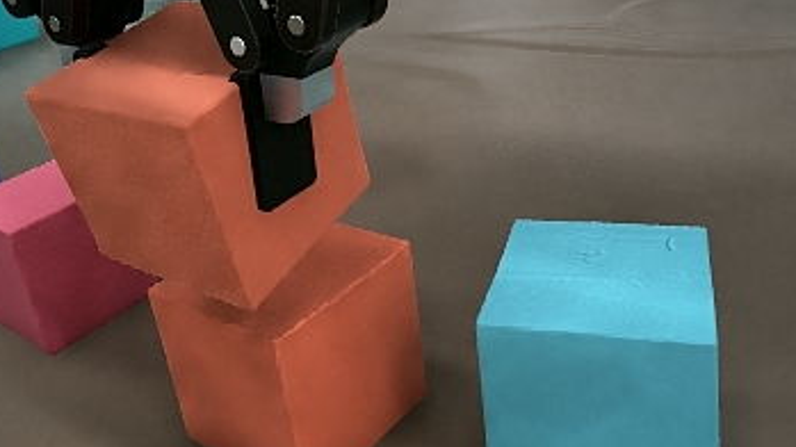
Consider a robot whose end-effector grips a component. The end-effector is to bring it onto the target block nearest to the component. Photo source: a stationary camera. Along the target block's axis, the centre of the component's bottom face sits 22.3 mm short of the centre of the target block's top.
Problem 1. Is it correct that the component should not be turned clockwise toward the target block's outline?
No

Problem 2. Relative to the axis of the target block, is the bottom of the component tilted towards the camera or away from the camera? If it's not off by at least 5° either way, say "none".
away

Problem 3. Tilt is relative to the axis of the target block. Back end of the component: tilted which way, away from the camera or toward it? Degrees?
Toward the camera, 10°

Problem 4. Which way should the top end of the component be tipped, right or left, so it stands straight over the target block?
It should be tipped right.

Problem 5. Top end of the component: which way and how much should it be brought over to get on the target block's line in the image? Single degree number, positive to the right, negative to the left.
5°

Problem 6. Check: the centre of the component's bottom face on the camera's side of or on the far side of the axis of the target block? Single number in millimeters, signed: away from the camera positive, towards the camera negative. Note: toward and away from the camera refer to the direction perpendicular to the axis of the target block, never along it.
-8.6

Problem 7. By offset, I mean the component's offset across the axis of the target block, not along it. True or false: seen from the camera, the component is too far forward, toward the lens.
True

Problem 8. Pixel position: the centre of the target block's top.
[279, 264]

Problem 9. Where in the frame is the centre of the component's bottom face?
[237, 221]

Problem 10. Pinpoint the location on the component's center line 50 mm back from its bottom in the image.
[189, 77]

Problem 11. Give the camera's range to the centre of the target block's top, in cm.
26.7 cm

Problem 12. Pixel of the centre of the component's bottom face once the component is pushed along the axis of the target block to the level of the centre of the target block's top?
[251, 284]

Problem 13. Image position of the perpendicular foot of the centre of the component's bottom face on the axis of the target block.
[267, 202]

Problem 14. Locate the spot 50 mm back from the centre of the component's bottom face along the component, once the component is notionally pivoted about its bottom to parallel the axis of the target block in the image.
[203, 64]
